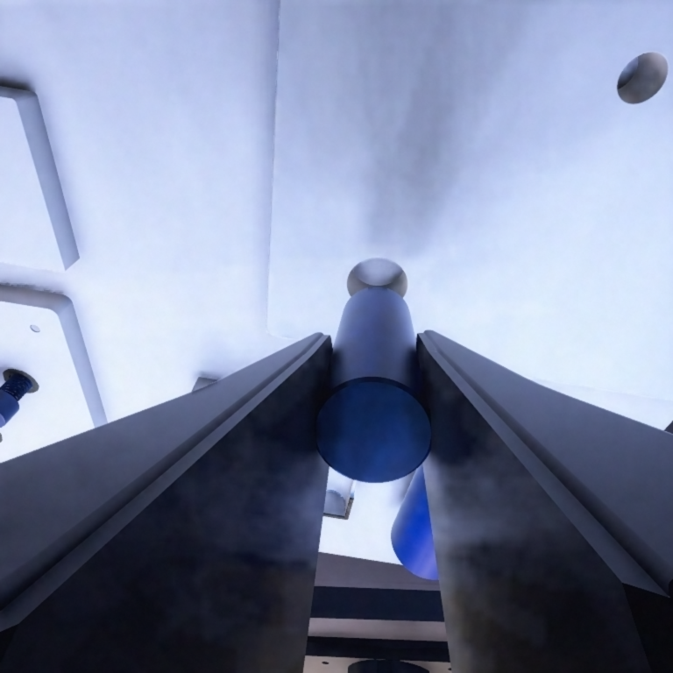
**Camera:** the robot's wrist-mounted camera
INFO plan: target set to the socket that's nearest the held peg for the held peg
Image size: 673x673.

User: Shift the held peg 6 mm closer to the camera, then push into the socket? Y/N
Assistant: No. That move goes the wrong way. Swing the held peg's back end 19° farther from the camera, pivoting on its leading end. Move the held peg 6 mm farther from the camera. Then push it straight in.
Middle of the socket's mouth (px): (377, 285)
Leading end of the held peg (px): (376, 319)
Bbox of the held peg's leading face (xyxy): [342, 286, 410, 350]
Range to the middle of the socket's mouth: 12.7 cm
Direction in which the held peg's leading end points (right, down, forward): [0.09, -0.34, 0.94]
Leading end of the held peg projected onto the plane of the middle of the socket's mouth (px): (378, 267)
